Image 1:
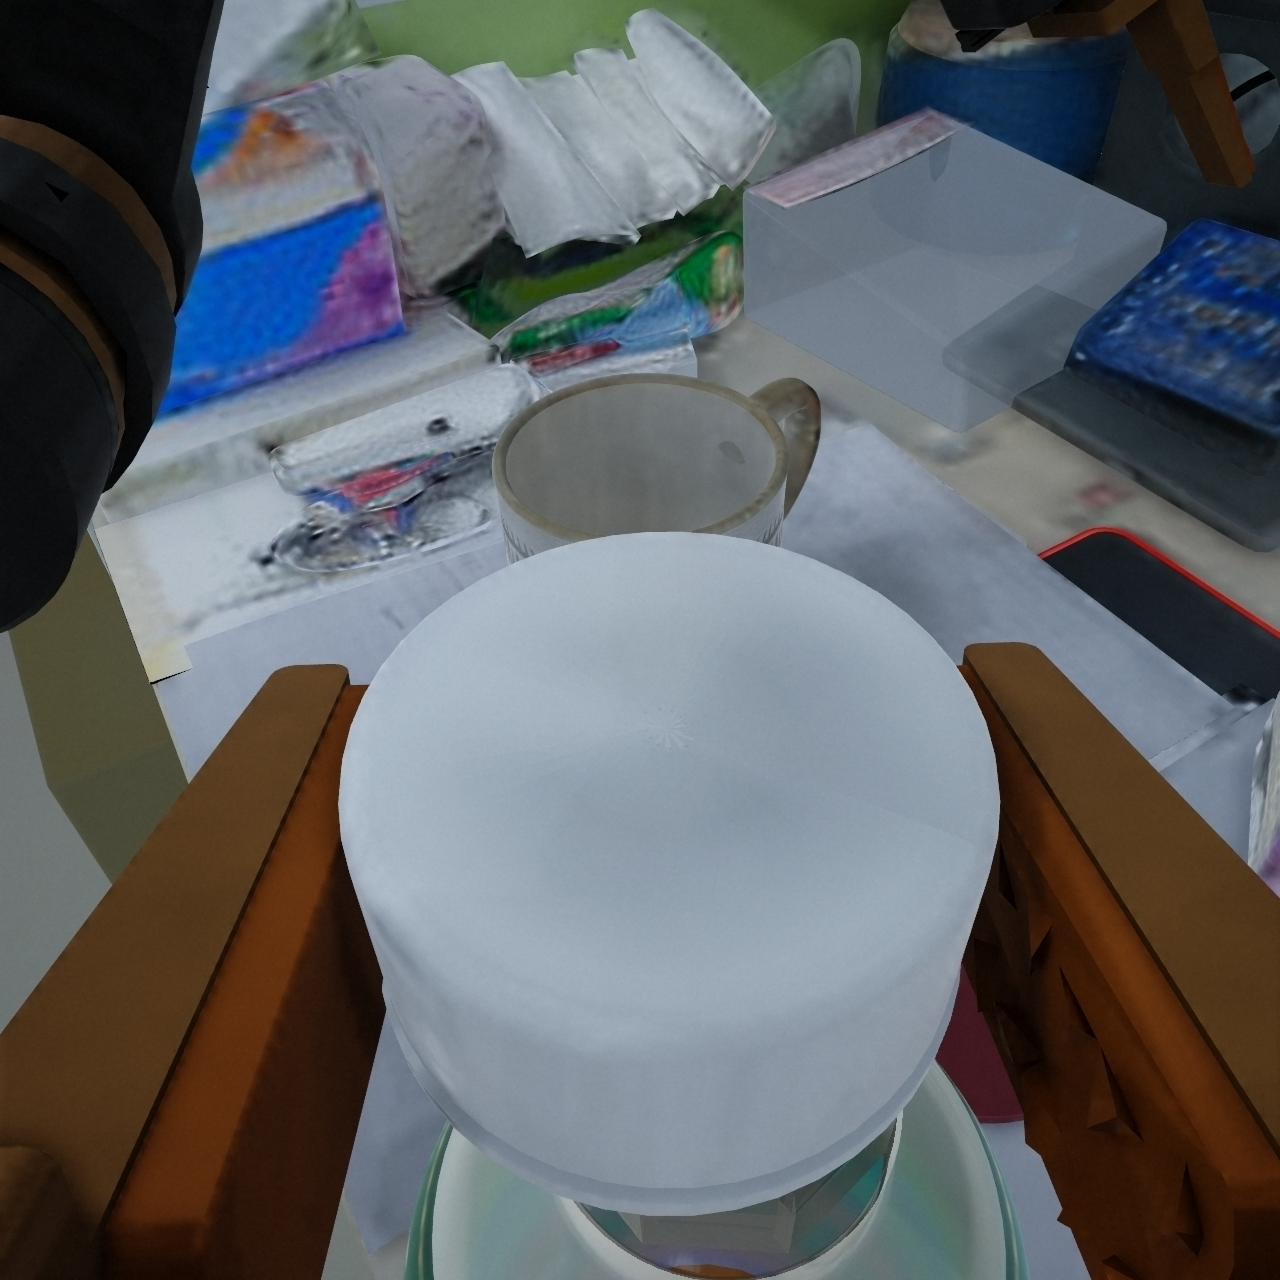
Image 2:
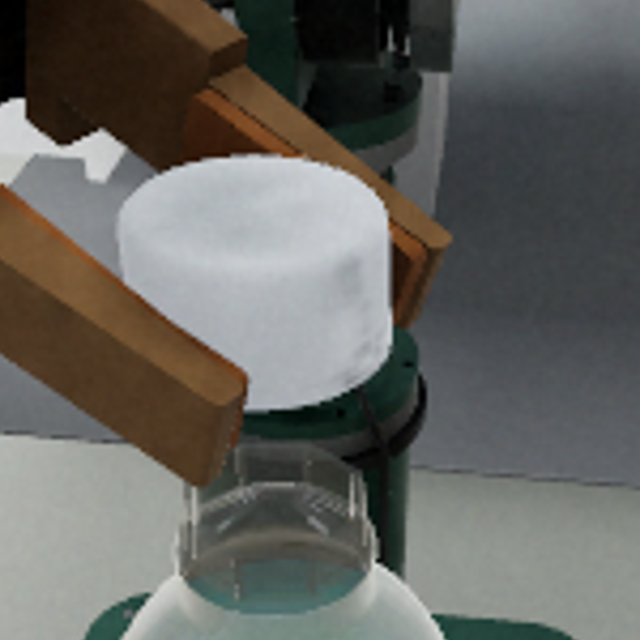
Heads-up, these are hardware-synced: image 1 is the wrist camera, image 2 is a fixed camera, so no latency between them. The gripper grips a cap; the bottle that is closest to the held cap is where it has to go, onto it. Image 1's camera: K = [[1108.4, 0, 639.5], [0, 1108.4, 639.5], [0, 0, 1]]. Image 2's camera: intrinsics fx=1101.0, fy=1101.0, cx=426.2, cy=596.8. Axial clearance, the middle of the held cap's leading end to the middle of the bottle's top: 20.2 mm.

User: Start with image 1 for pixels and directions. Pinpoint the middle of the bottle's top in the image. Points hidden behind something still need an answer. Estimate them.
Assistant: (720, 1030)

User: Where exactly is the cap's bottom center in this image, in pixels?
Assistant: (667, 919)

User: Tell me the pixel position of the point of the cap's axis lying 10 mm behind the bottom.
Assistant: (666, 809)

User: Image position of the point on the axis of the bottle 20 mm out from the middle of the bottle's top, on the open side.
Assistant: (728, 868)

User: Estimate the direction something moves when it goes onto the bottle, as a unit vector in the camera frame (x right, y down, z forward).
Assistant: [0.03, 0.71, 0.71]

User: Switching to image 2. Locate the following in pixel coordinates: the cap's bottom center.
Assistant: (263, 337)

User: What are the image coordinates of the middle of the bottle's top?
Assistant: (273, 496)

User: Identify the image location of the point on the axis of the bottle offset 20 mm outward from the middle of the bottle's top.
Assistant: (265, 361)

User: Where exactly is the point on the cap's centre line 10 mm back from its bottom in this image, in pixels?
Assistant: (257, 259)

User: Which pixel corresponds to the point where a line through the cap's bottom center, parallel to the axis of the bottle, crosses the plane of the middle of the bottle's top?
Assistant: (271, 472)

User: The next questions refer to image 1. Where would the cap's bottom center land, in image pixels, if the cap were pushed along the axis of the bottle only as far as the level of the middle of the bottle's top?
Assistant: (670, 1078)

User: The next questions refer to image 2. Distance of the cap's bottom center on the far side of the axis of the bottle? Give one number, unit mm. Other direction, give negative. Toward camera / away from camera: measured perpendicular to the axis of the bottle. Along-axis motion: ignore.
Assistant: 5

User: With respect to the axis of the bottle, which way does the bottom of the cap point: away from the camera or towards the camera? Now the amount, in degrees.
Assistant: 0 deg

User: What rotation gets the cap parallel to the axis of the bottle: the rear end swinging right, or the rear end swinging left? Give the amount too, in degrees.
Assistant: 1 deg right

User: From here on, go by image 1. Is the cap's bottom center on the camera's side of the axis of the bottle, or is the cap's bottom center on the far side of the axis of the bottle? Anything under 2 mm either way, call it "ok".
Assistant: Camera's side

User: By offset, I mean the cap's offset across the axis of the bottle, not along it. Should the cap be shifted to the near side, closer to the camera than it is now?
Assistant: No

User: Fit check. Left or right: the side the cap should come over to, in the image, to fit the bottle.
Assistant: Right
